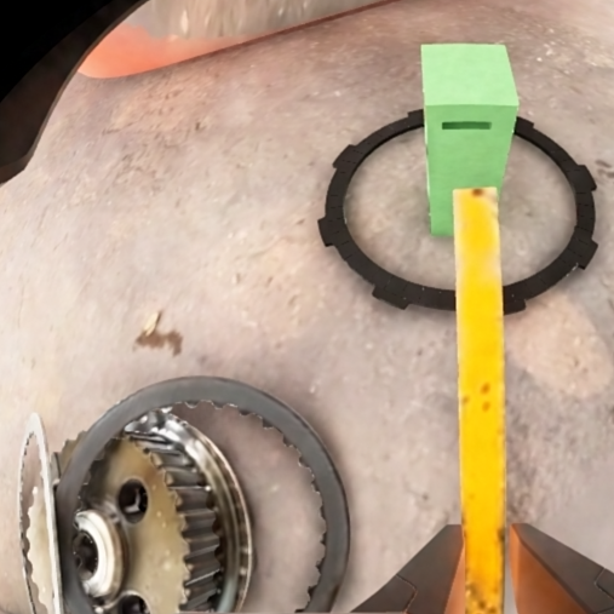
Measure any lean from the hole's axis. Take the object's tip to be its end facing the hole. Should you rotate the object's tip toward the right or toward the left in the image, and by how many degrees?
Toward the left, 2°
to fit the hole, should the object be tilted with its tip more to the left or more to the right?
left
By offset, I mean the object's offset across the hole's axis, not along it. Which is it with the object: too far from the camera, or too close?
Too far from the camera, 2 mm.
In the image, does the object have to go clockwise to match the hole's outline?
Yes.
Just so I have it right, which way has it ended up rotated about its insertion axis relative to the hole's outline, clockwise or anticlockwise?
Anticlockwise
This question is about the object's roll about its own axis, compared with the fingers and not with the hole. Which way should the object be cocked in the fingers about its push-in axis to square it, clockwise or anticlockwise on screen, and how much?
clockwise, 8°
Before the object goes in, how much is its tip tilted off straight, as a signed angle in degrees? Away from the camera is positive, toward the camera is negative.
-5°
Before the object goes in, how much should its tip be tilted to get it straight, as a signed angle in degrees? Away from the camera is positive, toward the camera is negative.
+5°
